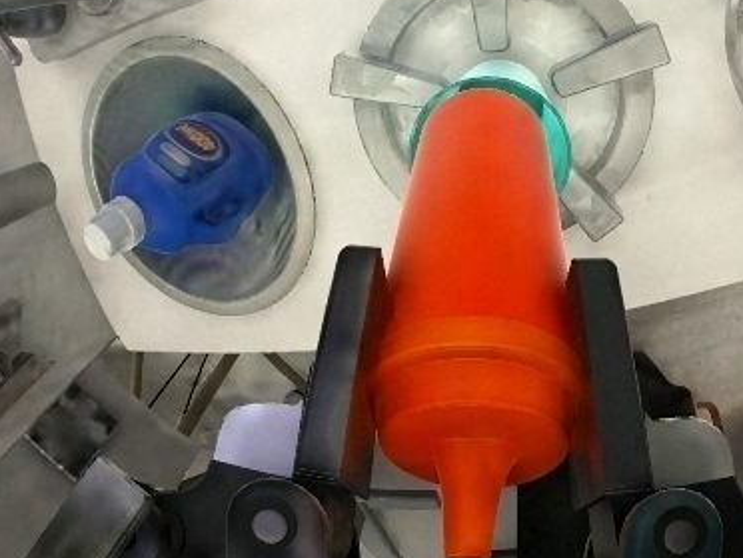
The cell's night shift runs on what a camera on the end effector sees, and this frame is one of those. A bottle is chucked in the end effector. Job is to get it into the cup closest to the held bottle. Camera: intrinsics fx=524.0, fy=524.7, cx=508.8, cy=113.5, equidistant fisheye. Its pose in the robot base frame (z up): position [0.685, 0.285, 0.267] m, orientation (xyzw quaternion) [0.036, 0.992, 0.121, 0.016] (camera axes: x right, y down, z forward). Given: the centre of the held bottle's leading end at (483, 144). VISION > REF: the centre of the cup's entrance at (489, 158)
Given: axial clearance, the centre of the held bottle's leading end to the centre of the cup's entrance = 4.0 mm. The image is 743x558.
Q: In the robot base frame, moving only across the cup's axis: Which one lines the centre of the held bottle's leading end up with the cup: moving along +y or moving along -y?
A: +y

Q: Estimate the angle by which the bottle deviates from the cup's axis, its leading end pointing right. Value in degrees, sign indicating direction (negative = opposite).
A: -5

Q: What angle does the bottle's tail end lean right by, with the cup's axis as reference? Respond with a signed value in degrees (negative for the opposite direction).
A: 5

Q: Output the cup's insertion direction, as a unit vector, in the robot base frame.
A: [0.00, 0.00, -1.00]

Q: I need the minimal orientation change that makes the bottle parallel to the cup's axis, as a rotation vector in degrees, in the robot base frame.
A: [12, 2, 0]

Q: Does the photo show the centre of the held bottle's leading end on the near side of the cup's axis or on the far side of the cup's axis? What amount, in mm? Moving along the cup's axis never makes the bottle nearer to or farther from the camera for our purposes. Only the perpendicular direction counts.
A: near side, 5 mm

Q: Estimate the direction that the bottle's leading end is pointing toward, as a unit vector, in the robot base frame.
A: [0.03, -0.21, -0.98]
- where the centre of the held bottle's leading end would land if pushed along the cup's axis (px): (484, 140)
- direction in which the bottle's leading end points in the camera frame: [-0.02, -0.44, 0.90]
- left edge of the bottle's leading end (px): (421, 134)
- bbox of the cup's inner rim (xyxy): [413, 81, 567, 228]

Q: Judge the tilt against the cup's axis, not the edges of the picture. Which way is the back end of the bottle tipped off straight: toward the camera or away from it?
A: The back end is tipped away from the camera.
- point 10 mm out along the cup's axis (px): (487, 170)
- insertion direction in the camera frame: [0.02, -0.24, 0.97]
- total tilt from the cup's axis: 12°
